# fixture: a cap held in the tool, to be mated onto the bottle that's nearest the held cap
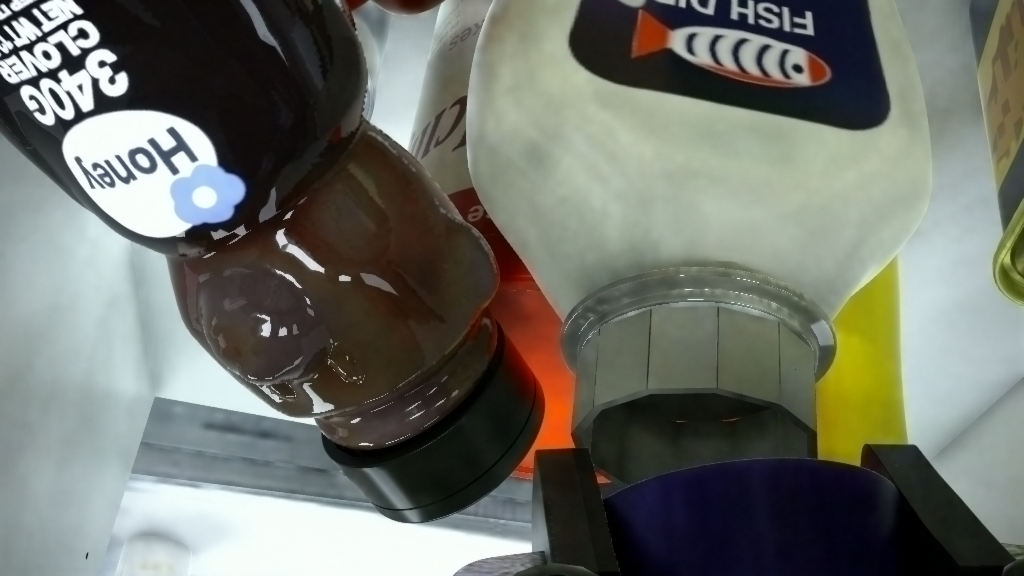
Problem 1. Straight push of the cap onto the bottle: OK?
Not yet. Tilt the cap's tail end 7° to the left and 4° toward the viewer, pivoting on its leading end. Move the cap 6.2 mm to the left and 7.0 mm away from the viewer. Then push it straight on.
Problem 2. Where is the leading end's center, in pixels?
[738, 514]
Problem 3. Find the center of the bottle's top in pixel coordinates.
[693, 449]
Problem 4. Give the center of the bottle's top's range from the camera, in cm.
17.4 cm
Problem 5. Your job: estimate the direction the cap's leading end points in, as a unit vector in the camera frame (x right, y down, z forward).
[-0.02, -0.86, 0.51]
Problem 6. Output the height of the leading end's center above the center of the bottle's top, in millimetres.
12.9 mm
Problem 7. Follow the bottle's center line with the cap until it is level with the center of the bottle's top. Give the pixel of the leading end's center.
[738, 427]
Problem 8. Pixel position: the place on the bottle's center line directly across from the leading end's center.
[691, 533]
